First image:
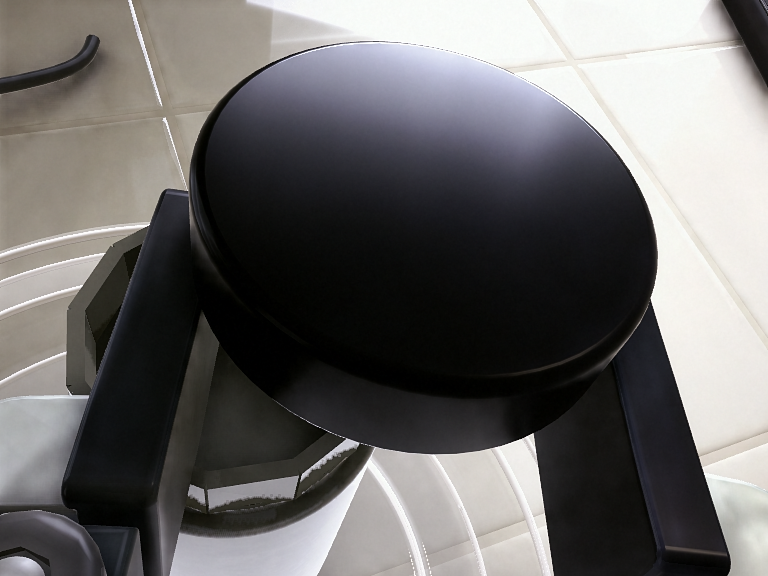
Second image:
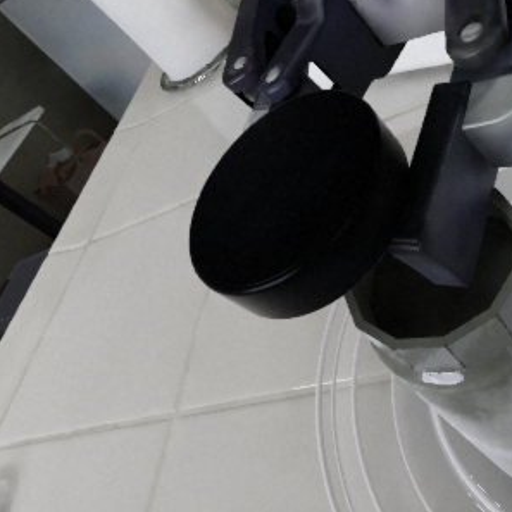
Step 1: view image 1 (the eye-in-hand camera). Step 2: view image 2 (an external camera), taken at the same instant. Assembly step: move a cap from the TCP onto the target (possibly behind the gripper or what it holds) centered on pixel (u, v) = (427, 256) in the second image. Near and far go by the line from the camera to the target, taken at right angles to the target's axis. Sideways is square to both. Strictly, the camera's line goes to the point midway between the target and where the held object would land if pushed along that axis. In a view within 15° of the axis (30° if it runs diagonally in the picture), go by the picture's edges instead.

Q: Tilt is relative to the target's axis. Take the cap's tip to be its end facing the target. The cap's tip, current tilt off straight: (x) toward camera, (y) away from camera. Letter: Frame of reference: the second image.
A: y
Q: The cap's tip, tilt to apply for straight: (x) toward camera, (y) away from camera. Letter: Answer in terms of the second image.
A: x
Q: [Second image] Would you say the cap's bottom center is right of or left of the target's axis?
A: Left
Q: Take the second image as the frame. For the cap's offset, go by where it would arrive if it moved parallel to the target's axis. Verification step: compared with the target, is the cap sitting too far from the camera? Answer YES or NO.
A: YES
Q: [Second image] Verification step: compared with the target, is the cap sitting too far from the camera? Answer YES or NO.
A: YES
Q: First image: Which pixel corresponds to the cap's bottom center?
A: (409, 259)
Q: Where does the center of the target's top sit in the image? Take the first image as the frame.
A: (234, 328)
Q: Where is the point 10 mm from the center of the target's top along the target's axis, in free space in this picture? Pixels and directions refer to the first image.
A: (234, 284)
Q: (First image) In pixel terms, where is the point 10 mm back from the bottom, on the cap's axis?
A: (431, 193)
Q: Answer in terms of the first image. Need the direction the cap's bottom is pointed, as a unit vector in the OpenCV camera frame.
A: [-0.19, 0.60, 0.77]
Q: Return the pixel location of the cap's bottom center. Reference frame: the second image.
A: (310, 212)
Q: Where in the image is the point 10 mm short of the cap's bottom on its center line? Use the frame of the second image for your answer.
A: (279, 185)
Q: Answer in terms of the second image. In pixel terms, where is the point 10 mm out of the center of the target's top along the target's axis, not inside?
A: (405, 228)
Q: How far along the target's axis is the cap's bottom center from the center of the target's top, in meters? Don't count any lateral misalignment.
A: 0.0168 m
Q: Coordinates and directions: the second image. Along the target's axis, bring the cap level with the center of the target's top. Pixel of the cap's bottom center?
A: (352, 256)
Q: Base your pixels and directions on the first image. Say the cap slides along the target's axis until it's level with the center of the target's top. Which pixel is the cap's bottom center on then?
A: (381, 334)
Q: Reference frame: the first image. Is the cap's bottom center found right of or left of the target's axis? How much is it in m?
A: Right, 0.0181 m
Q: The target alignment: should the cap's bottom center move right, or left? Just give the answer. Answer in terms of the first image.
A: Left
